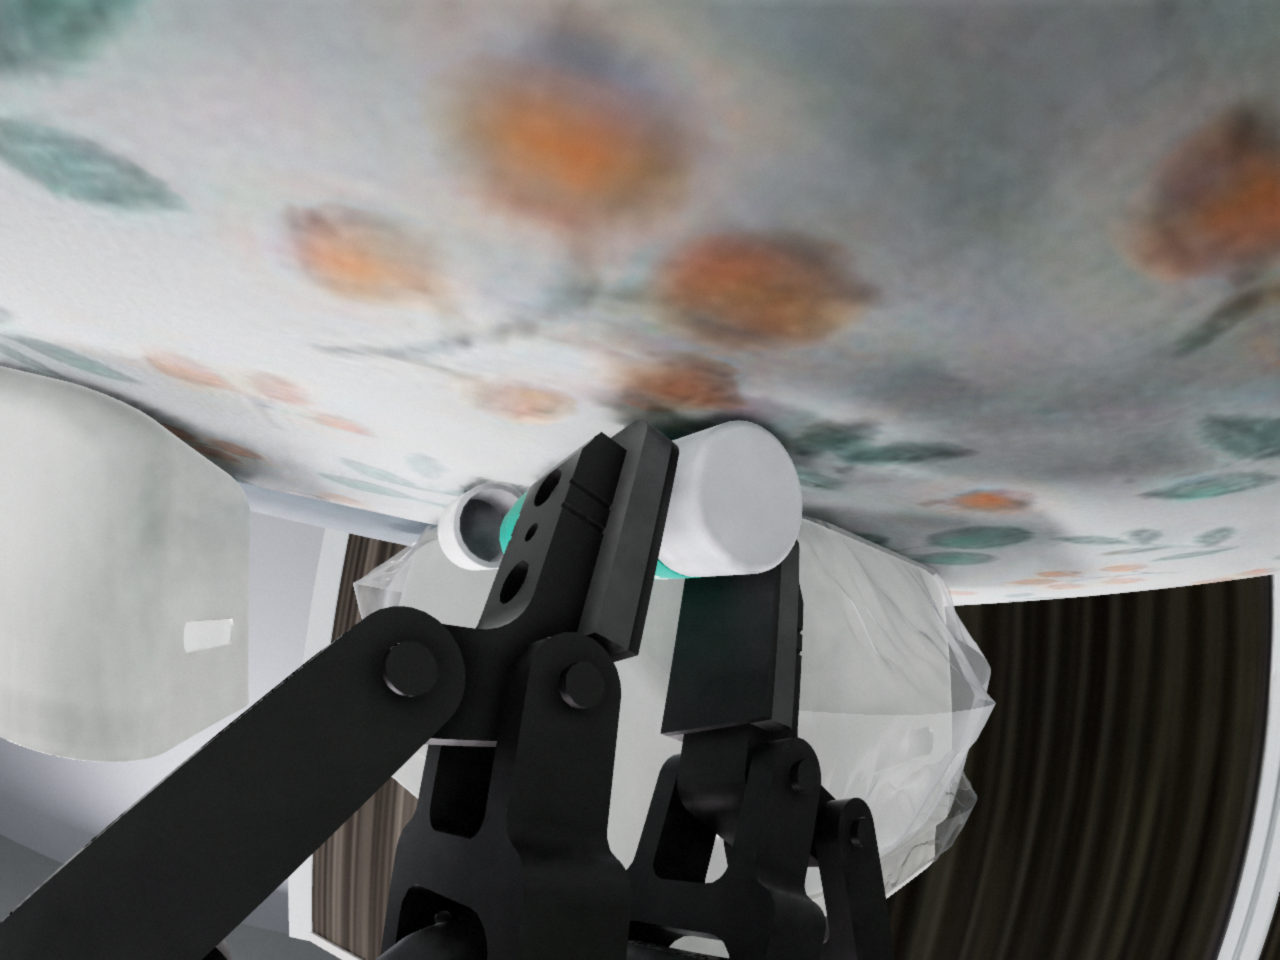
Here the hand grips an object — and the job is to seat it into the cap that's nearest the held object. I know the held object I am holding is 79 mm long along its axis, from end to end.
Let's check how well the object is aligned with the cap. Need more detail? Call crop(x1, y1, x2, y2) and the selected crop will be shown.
crop(420, 460, 600, 640)
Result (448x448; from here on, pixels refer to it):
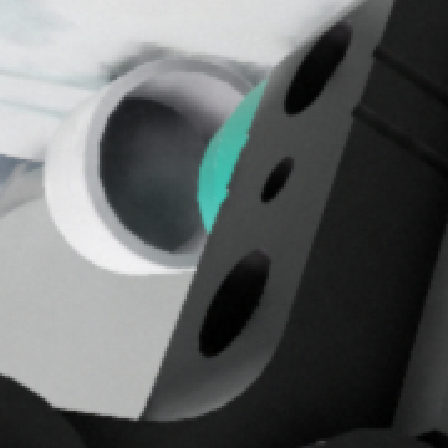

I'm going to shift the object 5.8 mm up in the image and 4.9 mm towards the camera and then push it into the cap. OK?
No. Swing the object's tail end 5° towards the camera, pivoting on its leading end. Then make that move, and push it straight in.

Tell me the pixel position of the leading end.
[282, 192]

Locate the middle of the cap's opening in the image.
[187, 162]

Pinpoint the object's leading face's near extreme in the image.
[199, 215]

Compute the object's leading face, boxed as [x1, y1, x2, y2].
[197, 101, 364, 285]

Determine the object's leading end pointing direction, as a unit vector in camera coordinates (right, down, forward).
[-0.57, 0.16, 0.81]

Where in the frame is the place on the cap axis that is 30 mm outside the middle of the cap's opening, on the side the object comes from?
[275, 134]

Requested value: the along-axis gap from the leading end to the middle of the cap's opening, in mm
14.4 mm

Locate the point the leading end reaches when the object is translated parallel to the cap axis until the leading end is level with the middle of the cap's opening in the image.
[240, 201]

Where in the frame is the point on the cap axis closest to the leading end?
[225, 150]
